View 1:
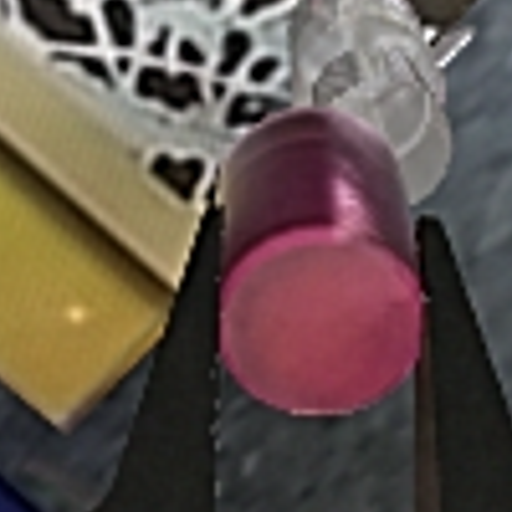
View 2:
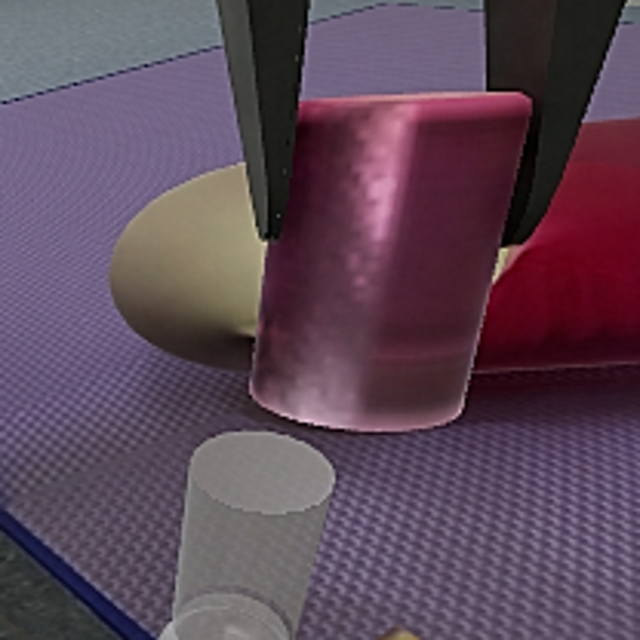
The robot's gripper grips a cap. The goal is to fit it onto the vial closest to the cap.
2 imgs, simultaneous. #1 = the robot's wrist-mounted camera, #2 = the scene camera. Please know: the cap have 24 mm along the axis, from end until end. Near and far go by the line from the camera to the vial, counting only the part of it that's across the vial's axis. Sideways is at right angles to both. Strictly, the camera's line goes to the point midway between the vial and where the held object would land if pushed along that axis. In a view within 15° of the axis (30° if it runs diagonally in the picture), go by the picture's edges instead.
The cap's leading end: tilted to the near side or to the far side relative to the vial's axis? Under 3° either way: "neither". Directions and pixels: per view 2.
Near side
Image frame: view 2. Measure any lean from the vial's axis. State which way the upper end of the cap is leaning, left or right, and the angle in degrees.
Left, 3 degrees
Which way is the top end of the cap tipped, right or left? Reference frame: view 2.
It's tipped left.
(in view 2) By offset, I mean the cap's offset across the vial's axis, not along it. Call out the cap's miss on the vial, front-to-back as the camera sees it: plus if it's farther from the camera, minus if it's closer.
+4 mm
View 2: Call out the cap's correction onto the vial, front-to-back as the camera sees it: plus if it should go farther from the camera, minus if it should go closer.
-4 mm
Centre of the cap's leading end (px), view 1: (311, 192)
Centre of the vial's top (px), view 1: (383, 145)
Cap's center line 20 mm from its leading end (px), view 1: (319, 304)
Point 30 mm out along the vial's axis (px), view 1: (409, 223)
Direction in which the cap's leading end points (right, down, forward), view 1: [0.02, -0.39, 0.92]
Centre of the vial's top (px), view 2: (261, 469)
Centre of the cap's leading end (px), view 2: (351, 396)
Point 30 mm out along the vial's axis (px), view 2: (325, 118)
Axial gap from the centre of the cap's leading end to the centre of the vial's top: 6 mm
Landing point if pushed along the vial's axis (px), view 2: (336, 453)
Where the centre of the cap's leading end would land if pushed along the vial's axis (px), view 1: (309, 178)
